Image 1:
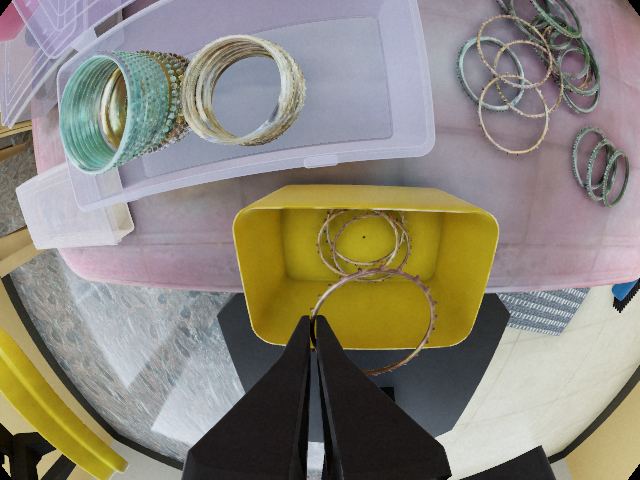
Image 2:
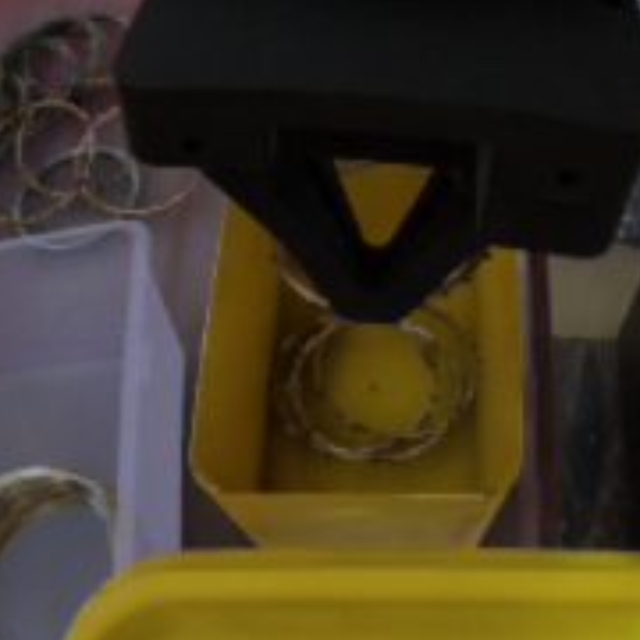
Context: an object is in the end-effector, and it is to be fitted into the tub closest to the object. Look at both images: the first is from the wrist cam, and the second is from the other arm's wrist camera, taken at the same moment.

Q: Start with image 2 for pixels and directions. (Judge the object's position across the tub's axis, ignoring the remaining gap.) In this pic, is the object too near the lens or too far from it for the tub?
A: Too far
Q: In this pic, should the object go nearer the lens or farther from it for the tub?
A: Nearer
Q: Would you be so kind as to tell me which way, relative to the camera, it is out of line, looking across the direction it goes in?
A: Away from the camera
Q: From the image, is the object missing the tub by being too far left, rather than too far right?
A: No
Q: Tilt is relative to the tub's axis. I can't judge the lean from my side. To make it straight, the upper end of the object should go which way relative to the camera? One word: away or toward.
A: toward
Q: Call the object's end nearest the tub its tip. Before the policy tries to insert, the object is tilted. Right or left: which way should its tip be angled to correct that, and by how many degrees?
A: Left, 7 degrees
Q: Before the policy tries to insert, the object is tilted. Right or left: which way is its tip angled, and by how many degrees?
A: Right, 7 degrees
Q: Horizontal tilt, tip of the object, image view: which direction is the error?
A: Right
